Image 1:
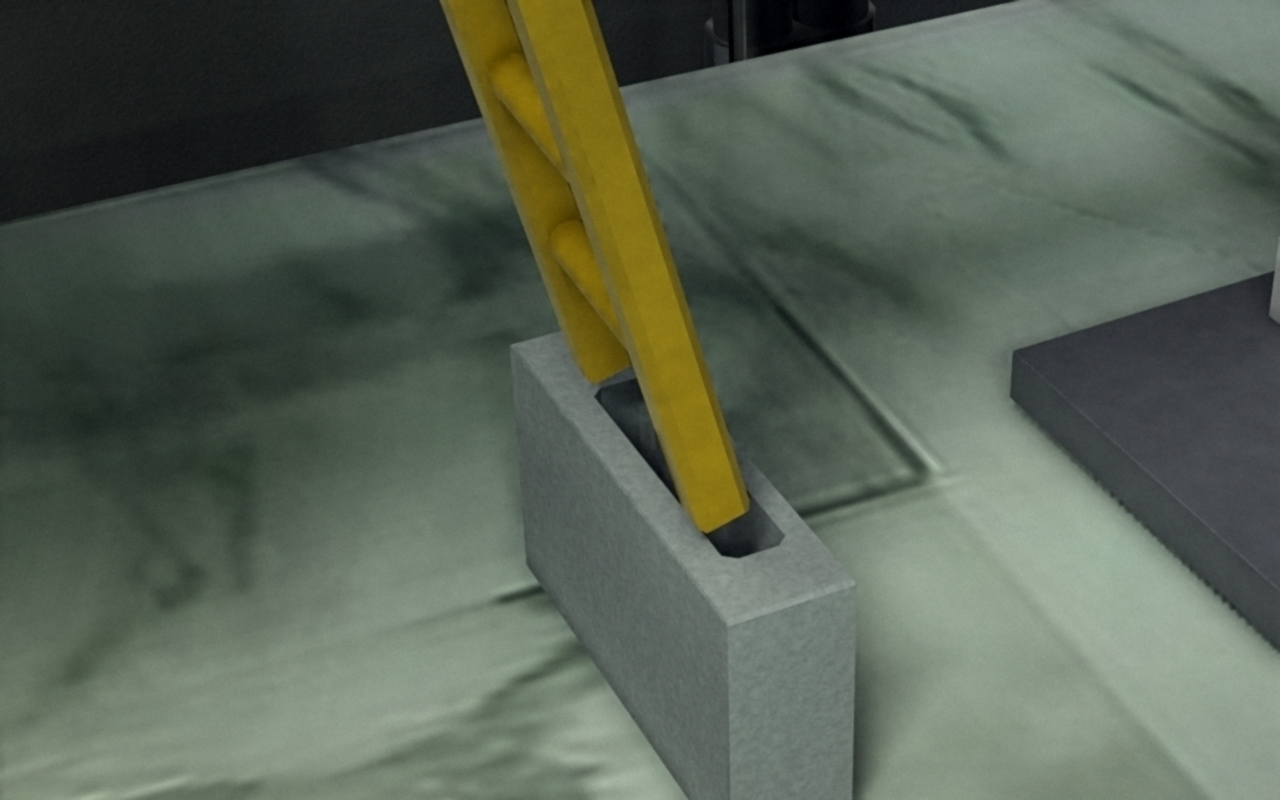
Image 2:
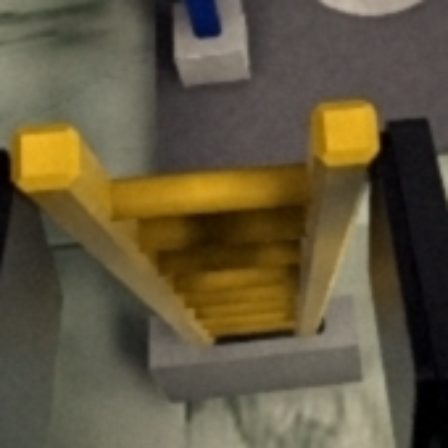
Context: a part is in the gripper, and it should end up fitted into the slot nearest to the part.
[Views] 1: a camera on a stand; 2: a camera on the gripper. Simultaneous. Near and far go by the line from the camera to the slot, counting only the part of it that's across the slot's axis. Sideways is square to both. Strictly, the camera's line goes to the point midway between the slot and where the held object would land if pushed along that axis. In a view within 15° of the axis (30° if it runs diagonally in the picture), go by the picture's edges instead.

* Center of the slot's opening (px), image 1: [685, 463]
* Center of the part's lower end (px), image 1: [660, 435]
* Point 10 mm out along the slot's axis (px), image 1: [684, 405]
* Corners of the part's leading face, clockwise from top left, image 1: [571, 362], [618, 337], [756, 514], [705, 542]
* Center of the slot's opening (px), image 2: [260, 327]
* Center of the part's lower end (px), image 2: [254, 331]
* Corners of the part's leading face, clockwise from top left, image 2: [190, 326], [315, 314], [317, 336], [192, 349]
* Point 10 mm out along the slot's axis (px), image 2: [257, 317]
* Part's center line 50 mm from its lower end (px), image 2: [249, 317]
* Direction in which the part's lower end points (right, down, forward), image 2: [-0.06, 0.30, 0.95]
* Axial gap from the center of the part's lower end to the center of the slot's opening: 4 mm
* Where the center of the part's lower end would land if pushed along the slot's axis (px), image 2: [255, 335]
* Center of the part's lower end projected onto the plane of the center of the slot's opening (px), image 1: [661, 461]
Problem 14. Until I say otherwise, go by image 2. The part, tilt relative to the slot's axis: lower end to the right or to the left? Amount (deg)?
0°
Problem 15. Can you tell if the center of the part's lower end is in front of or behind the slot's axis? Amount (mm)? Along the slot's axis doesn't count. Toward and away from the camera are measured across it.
In front, 2 mm
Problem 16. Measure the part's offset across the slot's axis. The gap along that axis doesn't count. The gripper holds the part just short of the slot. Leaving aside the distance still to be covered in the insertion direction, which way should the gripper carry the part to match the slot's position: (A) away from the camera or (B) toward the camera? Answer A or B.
A
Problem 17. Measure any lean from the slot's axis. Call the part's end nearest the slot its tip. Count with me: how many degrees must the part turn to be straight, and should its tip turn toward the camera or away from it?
16 degrees, toward the camera.
